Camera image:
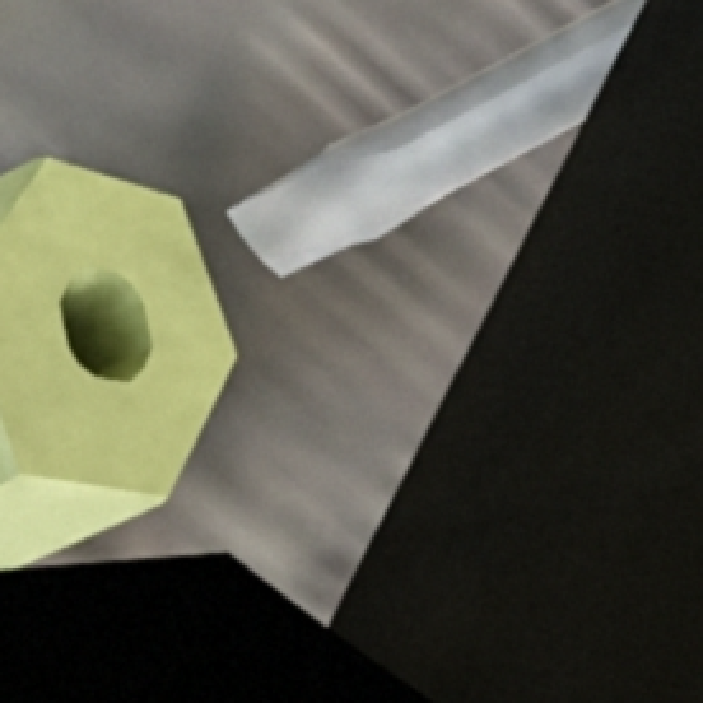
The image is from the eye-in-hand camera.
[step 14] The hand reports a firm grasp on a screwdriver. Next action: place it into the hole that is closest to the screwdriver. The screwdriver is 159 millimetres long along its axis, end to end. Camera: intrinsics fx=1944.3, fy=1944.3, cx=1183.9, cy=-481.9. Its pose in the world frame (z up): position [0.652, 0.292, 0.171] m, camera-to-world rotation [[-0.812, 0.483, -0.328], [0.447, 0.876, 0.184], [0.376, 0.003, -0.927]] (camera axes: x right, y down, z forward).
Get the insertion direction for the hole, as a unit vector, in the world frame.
[0.89, 0.00, -0.45]
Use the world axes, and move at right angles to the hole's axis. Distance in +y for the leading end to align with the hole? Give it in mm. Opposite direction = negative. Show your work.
Move down in the image ≈ 0.7 mm, along [0.14, 0.95, 0.29]
Move away from the camera ≈ -3.4 mm, along [-0.42, 0.32, -0.85]
y: 0.7 × 0.95 + -3.4 × 0.32 = -0.4 mm
So: -0.4
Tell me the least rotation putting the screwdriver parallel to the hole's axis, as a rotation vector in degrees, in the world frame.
[0, 8, -1]
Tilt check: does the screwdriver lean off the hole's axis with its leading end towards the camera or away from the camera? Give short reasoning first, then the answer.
Leading end at (253, 244)
10 mm back along its center line: (396, 169)
If it were straight, that would be at (389, 182)
The difference has a component of 12.3 px away from the camera
At about 10.12 px/mm, that's 12.3 / 10.12 = 1.2 mm
Its rear end leans asin(1.2 / 10) = 7° that way, so its leading end points towards the camera
So: towards
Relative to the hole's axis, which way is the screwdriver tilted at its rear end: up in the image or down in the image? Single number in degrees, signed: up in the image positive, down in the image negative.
3
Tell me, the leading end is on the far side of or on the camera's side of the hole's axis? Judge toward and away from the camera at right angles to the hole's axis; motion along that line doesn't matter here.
far side
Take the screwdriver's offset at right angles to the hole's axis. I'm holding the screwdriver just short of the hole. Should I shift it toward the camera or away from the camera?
I should shift it toward the camera.
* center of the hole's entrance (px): (107, 325)
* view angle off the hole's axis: 49°
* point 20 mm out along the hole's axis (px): (384, 197)
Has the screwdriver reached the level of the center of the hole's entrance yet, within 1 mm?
no
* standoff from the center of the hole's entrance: 8.3 mm
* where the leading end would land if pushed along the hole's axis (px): (142, 295)
